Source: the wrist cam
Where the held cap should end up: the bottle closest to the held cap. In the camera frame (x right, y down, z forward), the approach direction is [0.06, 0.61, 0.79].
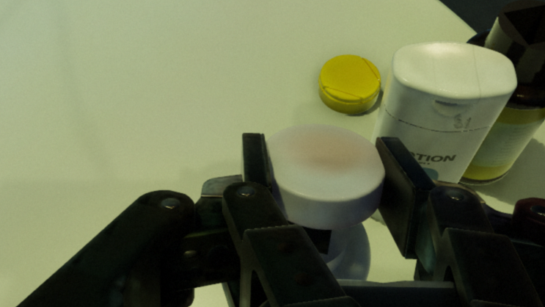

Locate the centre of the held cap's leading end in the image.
(318, 186)
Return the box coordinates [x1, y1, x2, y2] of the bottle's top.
[257, 180, 350, 267]
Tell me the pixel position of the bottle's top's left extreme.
(258, 214)
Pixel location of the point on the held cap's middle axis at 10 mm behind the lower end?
(321, 162)
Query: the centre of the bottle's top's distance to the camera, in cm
19.6 cm
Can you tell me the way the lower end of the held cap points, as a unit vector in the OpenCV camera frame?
[-0.01, 0.85, 0.53]
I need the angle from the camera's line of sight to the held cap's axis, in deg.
50°
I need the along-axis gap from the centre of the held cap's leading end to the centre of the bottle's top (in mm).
27.7 mm
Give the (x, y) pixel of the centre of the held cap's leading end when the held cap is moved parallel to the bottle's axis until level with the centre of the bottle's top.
(313, 222)
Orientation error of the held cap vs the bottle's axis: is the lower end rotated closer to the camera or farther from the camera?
closer
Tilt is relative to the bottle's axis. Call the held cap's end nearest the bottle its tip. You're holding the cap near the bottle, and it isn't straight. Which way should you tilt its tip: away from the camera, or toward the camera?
away
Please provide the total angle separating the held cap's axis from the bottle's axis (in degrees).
21°
